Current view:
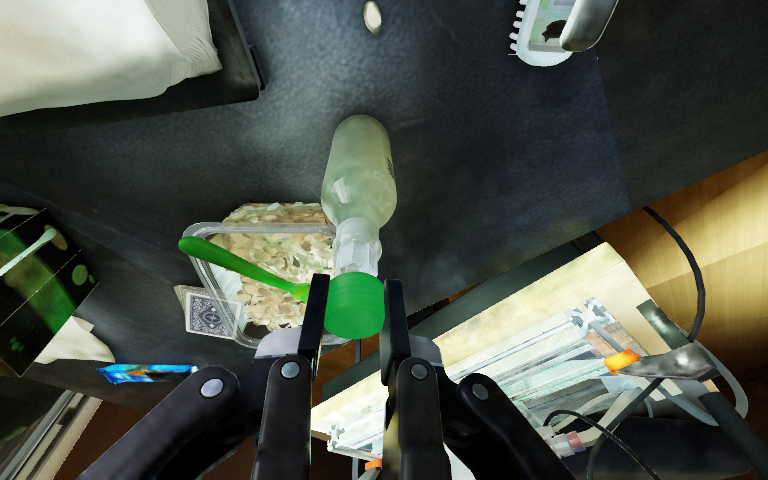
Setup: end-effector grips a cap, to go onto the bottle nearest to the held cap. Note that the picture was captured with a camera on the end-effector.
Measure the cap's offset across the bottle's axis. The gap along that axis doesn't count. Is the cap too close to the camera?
Yes.
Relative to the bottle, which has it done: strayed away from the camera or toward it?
toward
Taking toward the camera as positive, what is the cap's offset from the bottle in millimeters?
2 mm
